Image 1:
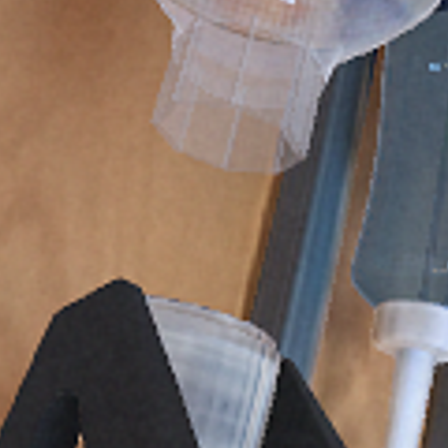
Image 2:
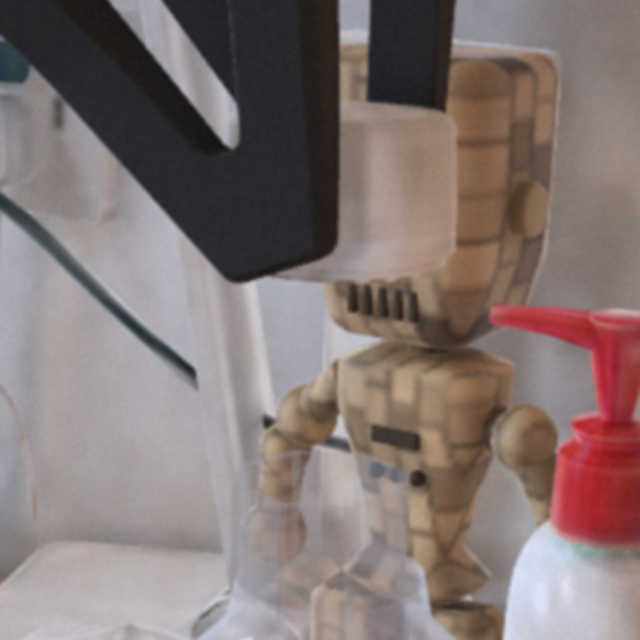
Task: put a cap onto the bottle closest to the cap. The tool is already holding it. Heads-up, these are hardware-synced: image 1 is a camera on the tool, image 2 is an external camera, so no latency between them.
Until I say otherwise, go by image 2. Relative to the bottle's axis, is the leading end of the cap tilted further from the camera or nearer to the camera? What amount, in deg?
Nearer, 0.8°

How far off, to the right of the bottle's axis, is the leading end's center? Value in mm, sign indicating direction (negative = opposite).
1.4
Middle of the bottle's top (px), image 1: (227, 139)
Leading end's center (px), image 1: (182, 322)
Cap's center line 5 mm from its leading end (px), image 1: (174, 356)
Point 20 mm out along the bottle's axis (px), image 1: (194, 263)
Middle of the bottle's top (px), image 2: (322, 478)
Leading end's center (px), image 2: (339, 263)
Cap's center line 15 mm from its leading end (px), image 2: (341, 145)
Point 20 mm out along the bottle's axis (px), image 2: (326, 329)
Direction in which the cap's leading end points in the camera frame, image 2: [-0.04, 0.97, 0.23]
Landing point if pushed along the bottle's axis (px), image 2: (333, 476)
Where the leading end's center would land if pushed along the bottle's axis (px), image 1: (229, 144)
